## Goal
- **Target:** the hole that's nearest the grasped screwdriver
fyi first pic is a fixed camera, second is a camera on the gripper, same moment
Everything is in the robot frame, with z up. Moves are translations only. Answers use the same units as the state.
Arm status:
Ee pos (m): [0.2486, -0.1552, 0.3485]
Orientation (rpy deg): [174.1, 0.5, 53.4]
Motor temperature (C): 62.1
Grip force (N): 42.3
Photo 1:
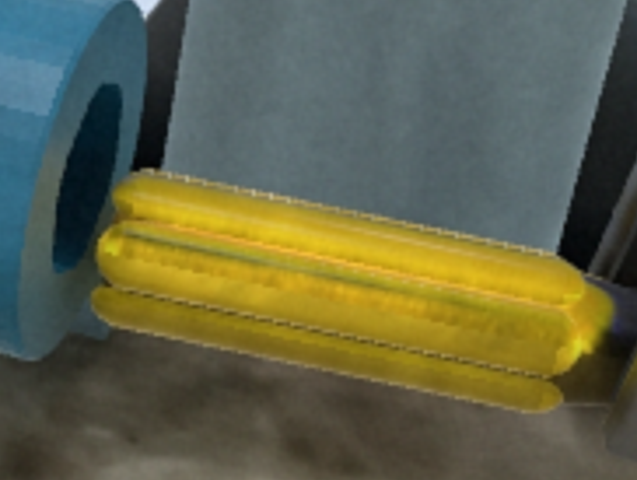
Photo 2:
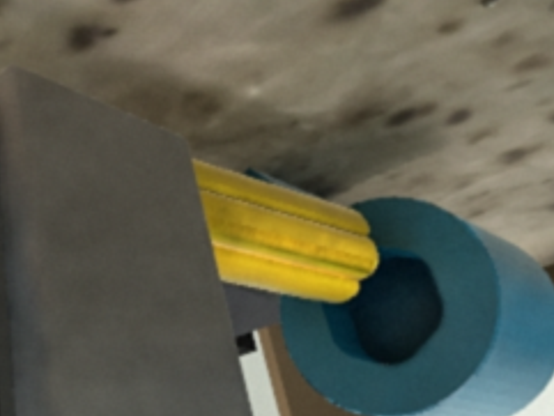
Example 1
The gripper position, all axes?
[0.2486, -0.1552, 0.3485]
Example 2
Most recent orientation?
[174.1, 0.5, 53.4]
